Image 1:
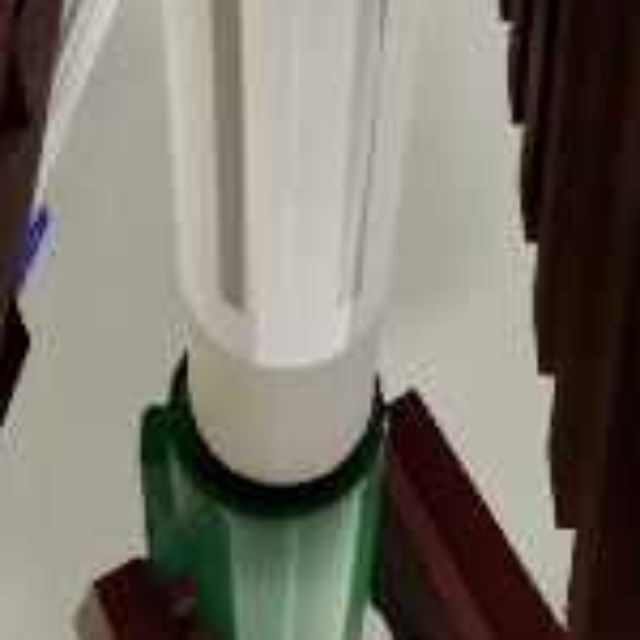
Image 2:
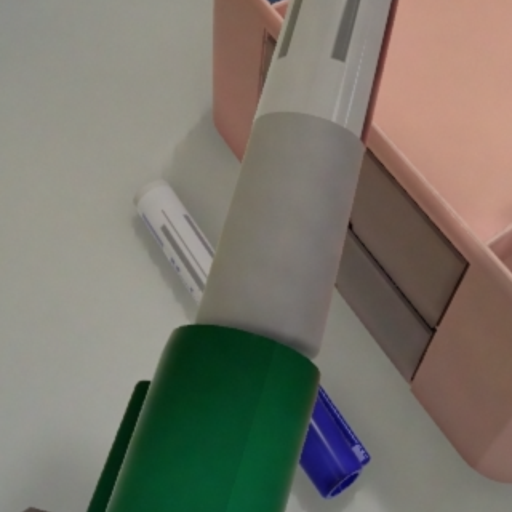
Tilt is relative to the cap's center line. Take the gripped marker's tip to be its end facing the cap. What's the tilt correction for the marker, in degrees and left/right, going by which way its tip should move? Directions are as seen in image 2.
3° left
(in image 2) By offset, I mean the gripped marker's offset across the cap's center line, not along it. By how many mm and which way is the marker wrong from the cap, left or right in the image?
0.6 mm right
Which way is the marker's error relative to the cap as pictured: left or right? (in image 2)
Right
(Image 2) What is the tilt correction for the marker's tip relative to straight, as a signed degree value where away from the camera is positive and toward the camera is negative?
-7°
